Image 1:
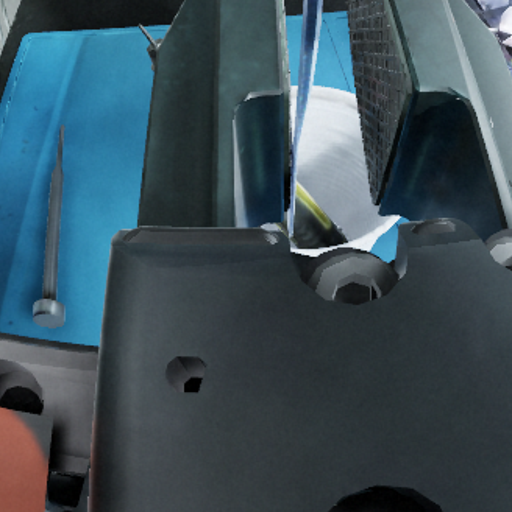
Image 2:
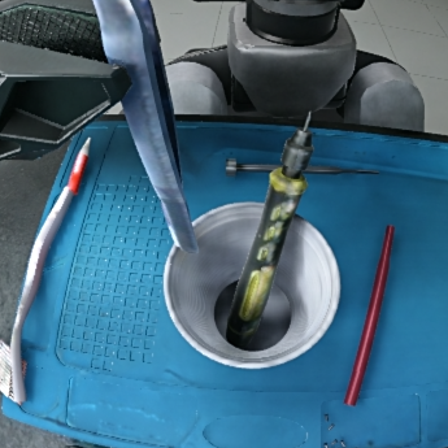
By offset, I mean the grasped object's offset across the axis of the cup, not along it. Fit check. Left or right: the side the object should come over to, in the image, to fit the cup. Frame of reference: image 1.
Right

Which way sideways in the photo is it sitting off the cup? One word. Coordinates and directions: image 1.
left

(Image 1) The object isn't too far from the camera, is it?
No, it isn't.

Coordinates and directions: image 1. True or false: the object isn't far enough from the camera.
True
